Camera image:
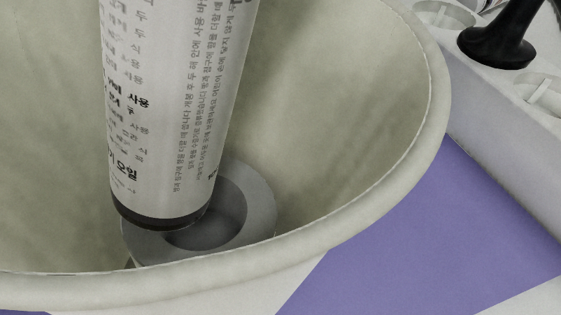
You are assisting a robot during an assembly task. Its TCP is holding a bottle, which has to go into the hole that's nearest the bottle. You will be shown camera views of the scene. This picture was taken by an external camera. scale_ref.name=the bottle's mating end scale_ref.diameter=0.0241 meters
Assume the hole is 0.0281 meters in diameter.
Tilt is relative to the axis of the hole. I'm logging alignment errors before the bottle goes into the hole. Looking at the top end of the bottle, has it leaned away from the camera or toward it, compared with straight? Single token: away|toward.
away
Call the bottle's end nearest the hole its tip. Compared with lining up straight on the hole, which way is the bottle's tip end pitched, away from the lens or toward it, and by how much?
Toward the lens, 3°
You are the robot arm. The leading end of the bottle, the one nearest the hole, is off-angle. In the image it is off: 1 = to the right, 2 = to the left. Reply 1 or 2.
2
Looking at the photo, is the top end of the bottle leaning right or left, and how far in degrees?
Right, 12°
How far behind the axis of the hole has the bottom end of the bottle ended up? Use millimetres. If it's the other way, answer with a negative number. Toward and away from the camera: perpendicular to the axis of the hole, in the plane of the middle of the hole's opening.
-4.1
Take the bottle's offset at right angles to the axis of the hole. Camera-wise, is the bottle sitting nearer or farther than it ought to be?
nearer
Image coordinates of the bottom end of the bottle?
(162, 196)
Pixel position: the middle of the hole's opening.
(200, 208)
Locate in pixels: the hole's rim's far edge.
(193, 173)
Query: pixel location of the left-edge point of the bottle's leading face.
(111, 198)
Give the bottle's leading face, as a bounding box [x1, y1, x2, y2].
[111, 163, 208, 234]
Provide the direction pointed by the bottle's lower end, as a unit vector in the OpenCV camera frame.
[-0.24, 0.66, 0.71]
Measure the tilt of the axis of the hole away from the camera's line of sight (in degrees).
34
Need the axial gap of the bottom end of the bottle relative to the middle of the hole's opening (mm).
14.6
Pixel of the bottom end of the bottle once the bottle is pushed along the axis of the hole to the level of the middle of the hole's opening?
(169, 226)
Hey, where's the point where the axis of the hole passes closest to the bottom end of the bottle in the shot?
(197, 177)
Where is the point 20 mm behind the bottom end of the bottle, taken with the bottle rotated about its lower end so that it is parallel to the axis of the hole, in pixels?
(147, 139)
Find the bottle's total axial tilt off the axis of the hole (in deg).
12
